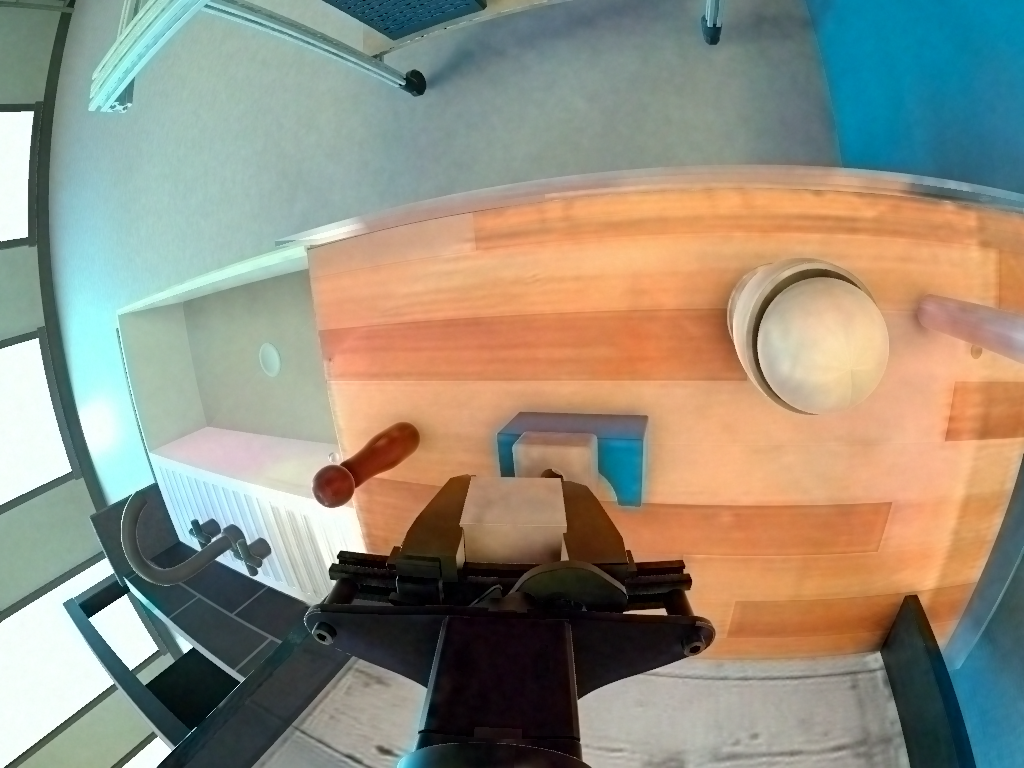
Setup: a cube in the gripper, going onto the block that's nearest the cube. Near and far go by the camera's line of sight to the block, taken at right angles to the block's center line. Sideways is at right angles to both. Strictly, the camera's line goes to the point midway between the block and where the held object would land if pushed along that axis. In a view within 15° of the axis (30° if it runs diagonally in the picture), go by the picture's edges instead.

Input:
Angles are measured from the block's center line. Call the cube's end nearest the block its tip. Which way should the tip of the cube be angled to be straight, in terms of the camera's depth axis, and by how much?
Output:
Toward the camera, 9°

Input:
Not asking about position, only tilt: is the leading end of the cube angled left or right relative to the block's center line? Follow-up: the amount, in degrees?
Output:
left, 16°

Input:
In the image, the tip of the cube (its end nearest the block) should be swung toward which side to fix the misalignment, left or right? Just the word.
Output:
right

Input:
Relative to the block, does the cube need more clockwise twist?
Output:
No.

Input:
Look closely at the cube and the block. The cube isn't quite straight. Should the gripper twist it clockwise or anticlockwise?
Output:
anticlockwise

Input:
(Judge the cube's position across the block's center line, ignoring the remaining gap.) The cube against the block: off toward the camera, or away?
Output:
away

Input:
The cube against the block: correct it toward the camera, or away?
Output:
toward the camera
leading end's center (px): (515, 513)
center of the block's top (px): (552, 481)
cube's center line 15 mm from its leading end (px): (514, 538)
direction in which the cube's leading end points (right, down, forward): [0.04, -0.27, 0.96]
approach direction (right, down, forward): [0.35, -0.27, 0.90]
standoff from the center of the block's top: 20 mm
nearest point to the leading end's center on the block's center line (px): (536, 508)
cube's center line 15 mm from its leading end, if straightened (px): (499, 537)
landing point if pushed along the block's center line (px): (533, 486)
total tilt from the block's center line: 18°
